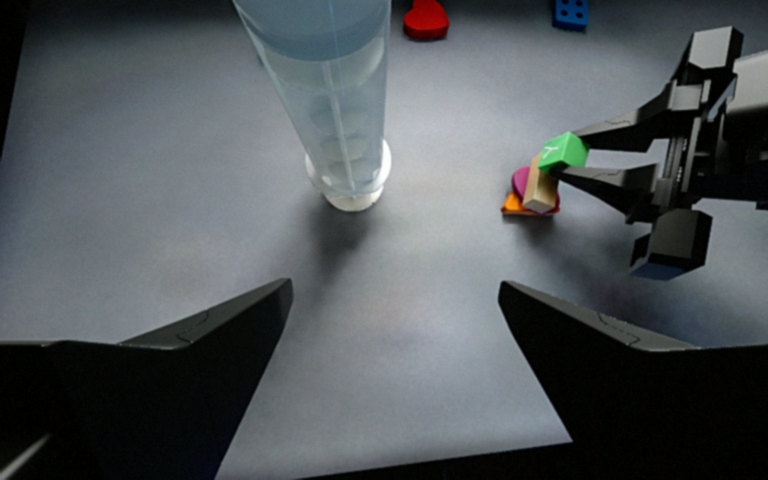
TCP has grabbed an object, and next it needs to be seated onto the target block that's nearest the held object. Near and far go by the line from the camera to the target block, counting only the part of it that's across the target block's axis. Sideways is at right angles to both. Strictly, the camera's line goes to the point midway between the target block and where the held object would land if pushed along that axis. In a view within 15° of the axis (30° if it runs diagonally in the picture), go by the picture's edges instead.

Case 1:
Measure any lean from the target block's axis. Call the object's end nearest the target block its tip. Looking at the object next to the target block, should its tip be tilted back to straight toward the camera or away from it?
Its tip should be tilted back away from the camera.
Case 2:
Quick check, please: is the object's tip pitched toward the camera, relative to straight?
Yes
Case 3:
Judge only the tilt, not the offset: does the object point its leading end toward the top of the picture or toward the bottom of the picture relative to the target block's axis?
Up
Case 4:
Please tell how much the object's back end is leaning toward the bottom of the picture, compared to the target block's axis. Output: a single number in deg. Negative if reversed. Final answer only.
17
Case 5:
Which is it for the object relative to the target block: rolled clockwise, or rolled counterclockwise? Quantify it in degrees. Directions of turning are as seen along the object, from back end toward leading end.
Clockwise, 2°
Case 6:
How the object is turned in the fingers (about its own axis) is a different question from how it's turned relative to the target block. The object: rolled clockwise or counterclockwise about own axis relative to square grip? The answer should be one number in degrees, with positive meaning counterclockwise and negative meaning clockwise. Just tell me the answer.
-2
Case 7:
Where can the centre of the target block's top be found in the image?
[549, 177]
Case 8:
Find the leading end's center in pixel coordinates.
[551, 161]
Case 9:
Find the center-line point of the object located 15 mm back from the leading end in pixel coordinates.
[565, 156]
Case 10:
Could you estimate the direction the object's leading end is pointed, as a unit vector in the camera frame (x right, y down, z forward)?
[-0.28, 0.02, 0.96]
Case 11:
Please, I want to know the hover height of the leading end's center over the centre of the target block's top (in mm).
9 mm
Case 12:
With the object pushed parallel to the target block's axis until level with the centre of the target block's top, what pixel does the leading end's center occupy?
[545, 165]
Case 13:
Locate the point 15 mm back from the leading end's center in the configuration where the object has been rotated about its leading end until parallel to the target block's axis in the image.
[561, 153]
